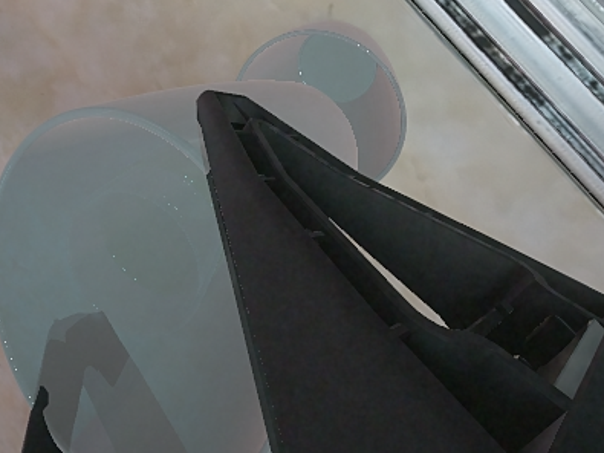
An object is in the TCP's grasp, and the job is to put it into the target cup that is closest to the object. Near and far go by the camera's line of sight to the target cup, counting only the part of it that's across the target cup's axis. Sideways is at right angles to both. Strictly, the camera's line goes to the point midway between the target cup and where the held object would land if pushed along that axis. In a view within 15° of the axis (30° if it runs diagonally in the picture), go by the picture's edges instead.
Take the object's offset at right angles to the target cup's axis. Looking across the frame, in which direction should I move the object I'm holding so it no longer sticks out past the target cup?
To the right.

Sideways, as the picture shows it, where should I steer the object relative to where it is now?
Further right

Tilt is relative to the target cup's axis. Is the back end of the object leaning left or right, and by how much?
Left, 10°

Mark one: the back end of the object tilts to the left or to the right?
left

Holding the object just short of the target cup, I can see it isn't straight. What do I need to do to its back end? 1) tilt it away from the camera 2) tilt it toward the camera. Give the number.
1

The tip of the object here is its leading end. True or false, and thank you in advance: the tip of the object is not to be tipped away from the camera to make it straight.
True

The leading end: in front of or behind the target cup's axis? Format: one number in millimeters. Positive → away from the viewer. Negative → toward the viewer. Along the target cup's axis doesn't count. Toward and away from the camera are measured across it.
12.8

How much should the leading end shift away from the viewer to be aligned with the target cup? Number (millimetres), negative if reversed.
-12.8

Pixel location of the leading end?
(291,146)

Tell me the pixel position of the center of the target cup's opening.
(313,116)

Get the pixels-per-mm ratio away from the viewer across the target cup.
2.1

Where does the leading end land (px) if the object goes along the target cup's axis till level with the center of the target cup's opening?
(296,137)

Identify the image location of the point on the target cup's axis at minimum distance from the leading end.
(309,125)

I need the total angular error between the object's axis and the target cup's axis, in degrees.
10
